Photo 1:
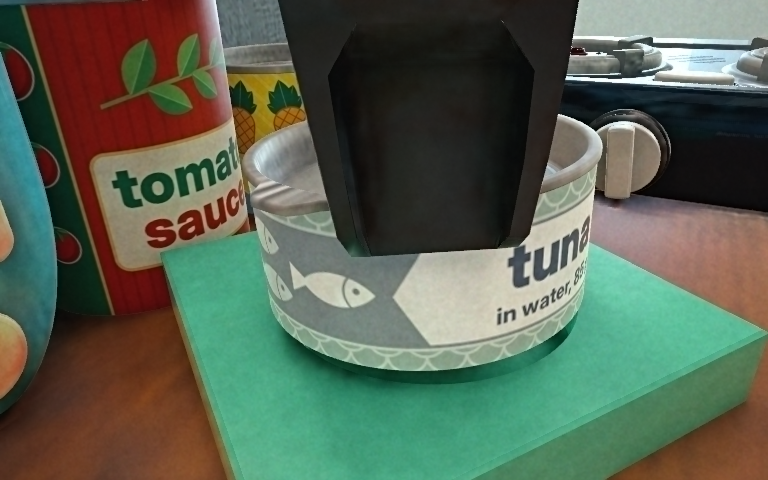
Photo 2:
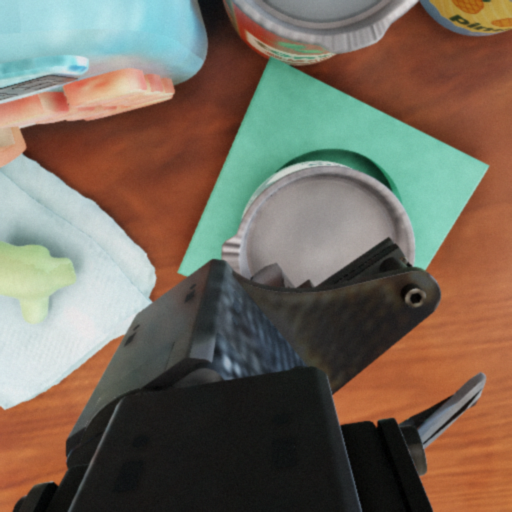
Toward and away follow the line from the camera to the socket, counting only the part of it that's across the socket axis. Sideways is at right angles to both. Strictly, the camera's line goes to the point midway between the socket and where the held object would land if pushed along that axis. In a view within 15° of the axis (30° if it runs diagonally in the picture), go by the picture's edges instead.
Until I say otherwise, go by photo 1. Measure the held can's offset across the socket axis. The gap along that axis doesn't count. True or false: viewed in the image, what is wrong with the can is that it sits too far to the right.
False
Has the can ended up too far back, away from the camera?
No
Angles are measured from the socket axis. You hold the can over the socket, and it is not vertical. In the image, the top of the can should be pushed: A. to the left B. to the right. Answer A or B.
B
